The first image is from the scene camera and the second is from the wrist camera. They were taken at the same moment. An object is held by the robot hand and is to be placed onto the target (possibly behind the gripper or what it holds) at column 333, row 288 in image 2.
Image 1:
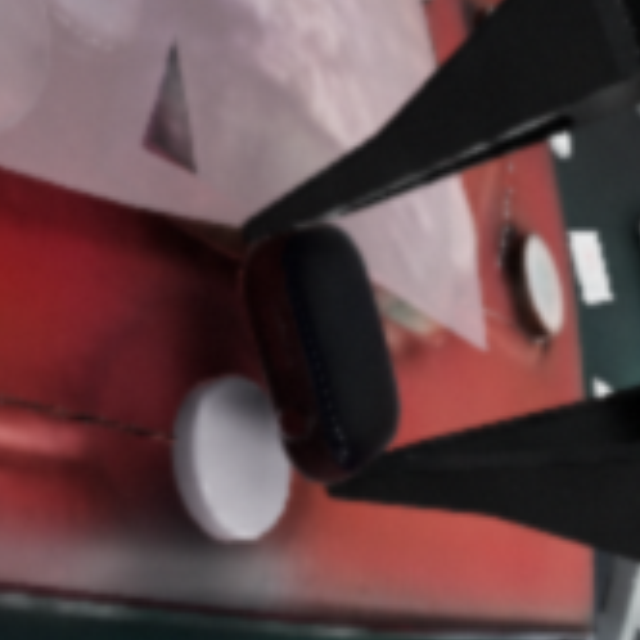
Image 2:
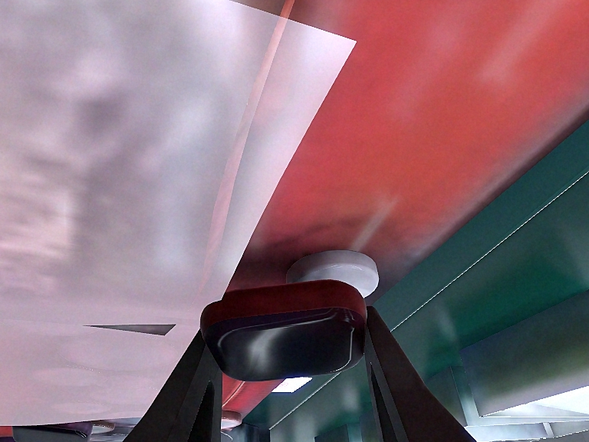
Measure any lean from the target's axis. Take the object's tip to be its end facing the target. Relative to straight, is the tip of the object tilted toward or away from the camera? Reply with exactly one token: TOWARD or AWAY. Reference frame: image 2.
AWAY
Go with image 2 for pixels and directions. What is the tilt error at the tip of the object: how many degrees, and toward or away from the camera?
7° away from the camera
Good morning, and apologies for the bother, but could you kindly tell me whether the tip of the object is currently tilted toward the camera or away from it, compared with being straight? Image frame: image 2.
Away
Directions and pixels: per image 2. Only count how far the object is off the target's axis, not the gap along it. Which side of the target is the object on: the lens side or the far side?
the lens side
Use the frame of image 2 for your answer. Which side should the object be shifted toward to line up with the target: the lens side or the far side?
the far side
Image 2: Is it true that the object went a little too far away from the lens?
No
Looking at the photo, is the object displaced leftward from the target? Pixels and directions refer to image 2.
Yes
